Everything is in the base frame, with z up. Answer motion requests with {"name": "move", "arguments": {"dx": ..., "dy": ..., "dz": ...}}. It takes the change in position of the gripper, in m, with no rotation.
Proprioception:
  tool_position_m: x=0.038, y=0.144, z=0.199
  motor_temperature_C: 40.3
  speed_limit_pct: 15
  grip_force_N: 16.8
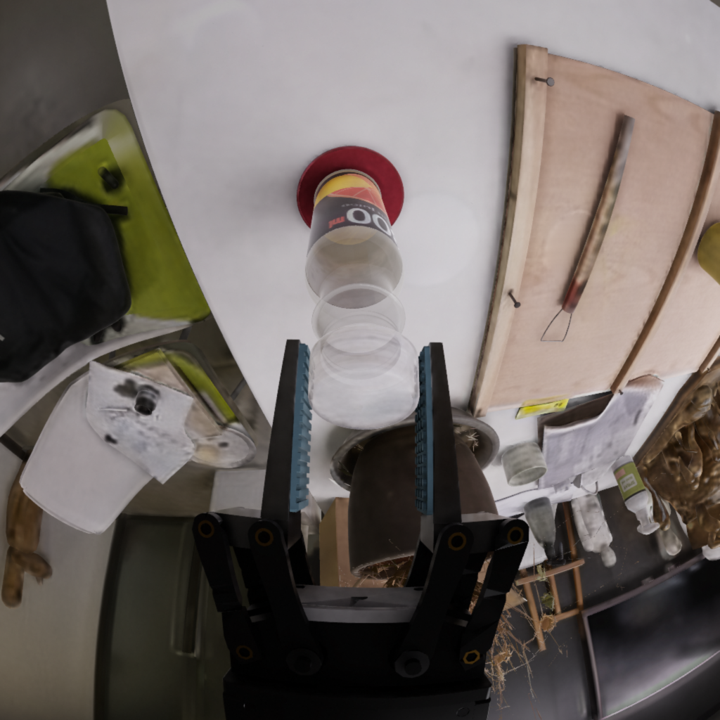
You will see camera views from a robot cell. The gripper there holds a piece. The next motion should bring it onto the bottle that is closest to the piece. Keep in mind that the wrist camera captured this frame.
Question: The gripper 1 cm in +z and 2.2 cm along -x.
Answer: {"name": "move", "arguments": {"dx": -0.022, "dy": 0.000, "dz": 0.010}}
